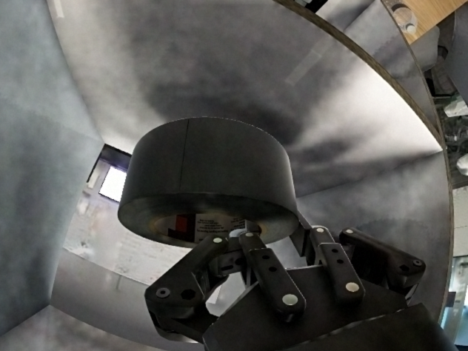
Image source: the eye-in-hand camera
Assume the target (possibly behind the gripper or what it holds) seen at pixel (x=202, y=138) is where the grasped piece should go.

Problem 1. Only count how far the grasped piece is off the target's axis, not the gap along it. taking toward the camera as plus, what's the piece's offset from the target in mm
+18.0 mm
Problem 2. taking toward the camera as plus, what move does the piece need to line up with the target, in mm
-18.0 mm
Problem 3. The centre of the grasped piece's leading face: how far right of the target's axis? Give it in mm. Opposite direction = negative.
+17.6
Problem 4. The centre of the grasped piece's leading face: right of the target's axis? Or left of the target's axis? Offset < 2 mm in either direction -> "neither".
right
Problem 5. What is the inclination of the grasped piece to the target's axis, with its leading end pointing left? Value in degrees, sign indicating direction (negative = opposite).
+13
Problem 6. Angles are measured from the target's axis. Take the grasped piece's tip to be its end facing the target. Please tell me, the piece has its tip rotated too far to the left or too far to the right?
Too far to the left.
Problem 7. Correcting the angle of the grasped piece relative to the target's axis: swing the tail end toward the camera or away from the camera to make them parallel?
away
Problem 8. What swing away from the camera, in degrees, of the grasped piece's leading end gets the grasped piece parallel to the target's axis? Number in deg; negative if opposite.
-14
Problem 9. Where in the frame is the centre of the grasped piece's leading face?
(209, 174)
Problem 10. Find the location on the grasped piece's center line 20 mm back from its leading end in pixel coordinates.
(208, 196)
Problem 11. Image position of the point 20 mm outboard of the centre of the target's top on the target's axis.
(194, 156)
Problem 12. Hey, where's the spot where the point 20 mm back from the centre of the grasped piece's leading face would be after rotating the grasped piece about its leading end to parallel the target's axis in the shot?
(201, 197)
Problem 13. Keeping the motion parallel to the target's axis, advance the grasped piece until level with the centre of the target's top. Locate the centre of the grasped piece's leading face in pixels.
(223, 137)
